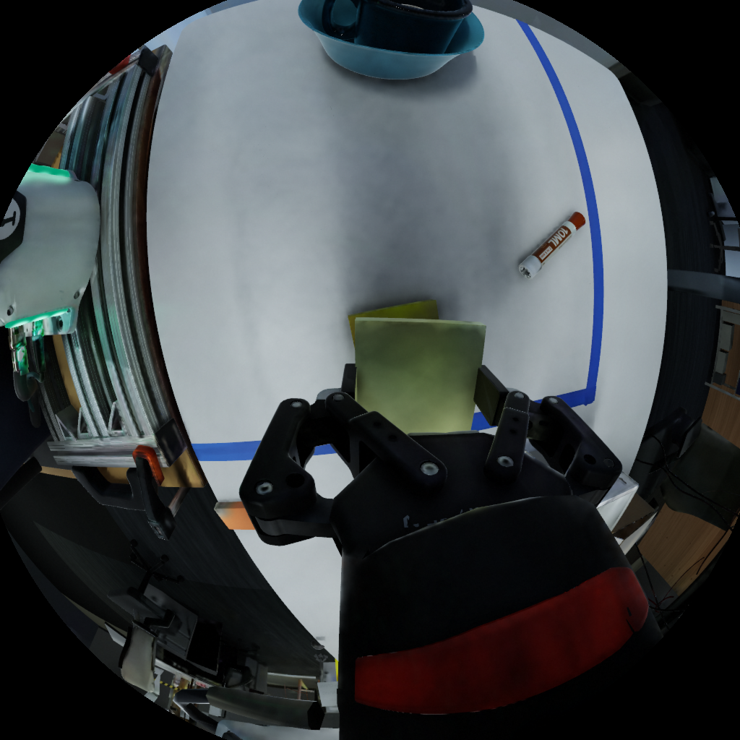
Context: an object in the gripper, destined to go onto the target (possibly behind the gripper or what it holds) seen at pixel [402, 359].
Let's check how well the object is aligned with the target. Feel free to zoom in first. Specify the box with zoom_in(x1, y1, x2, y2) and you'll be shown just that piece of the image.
zoom_in(270, 220, 550, 500)
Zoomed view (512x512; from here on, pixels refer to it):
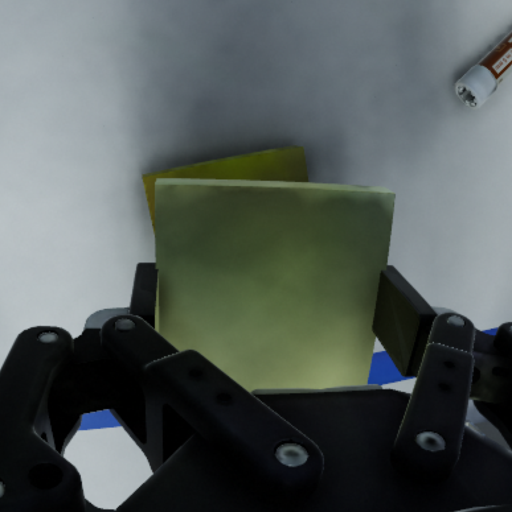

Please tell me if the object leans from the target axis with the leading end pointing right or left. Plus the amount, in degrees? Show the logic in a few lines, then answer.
Leading end at (269, 291)
10 mm back along its center line: (274, 302)
If it were straight, that would be at (277, 300)
The difference has a component of 2.8 px left
At about 2.94 px/mm, that's 2.8 / 2.94 = 1.0 mm
Its tail end leans asin(1.0 / 10) = 6° that way, so its leading end points right
Answer: 6 degrees right

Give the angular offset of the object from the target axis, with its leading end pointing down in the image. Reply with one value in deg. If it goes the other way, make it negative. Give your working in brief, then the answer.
Leading end at (269, 291)
10 mm back along its center line: (274, 302)
If it were straight, that would be at (277, 300)
The difference has a component of 1.5 px down in the image
At about 2.9 px/mm, that's 1.5 / 2.9 = 0.5 mm
Its tail end leans asin(0.5 / 10) = 3° that way, so its leading end points up in the image
Answer: -3

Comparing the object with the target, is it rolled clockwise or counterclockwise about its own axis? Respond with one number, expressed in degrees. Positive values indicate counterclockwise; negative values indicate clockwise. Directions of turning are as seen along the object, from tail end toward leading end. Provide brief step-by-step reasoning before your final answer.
Across its leading end, its midline runs from (156, 289) to (373, 291)
Matched to the target, that would run from (158, 311) to (374, 270)
So it's rolled about 12° clockwise
Answer: -12

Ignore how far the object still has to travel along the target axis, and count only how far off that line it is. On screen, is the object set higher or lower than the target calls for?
higher

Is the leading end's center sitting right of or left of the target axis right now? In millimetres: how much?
4.8 mm left

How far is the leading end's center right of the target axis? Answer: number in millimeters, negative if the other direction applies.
-4.8
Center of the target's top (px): (241, 254)
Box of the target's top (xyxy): [141, 145, 326, 356]
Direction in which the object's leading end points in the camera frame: [-0.01, -0.34, 0.94]
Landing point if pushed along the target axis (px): (231, 245)
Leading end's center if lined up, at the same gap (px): (282, 302)
